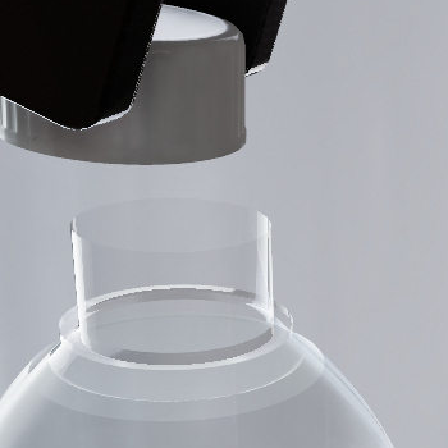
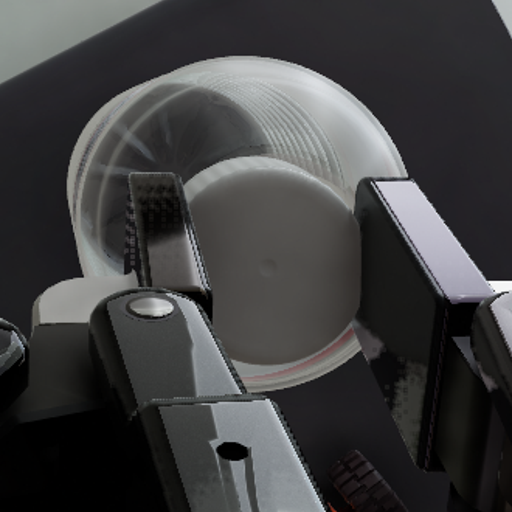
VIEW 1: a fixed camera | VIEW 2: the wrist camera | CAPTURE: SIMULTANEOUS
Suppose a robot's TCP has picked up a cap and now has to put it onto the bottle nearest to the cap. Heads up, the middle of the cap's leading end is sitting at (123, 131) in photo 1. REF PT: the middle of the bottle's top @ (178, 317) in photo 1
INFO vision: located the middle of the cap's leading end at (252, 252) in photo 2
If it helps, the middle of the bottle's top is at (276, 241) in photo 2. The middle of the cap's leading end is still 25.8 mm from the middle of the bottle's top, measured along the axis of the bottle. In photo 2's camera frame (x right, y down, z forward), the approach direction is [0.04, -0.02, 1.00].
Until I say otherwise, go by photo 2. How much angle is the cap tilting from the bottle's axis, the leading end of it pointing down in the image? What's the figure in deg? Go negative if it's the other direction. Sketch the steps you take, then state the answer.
Leading end at (252, 252)
10 mm back along its center line: (264, 264)
If it were straight, that would be at (264, 261)
The difference has a component of 3.2 px down in the image
At about 7.41 px/mm, that's 3.2 / 7.41 = 0.4 mm
Its back end leans asin(0.4 / 10) = 2° that way, so its leading end points up in the image
So: -2

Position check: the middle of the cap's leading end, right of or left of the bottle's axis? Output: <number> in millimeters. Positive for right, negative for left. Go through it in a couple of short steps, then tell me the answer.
Leading end at (252, 252), bottle at (276, 241)
Gap along the axis ≈ 25.8 mm
Pushed straight on, it lands at (227, 233)
Its miss has a component of 49.4 px left
Scale that way ≈ 6.15 px/mm
Offset = 49.4 / 6.15 = 8.0 mm
So: -8.0

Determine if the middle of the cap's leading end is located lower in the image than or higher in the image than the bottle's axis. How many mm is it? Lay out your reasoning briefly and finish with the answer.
Leading end at (252, 252), bottle at (276, 241)
Gap along the axis ≈ 25.8 mm
Pushed straight on, it lands at (227, 233)
Its miss has a component of 7.6 px up in the image
Scale that way ≈ 6.09 px/mm
Offset = 7.6 / 6.09 = 1.2 mm
So: 1.2 mm higher
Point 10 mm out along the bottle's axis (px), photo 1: (174, 243)
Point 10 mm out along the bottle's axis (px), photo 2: (288, 248)
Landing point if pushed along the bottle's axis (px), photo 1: (136, 336)
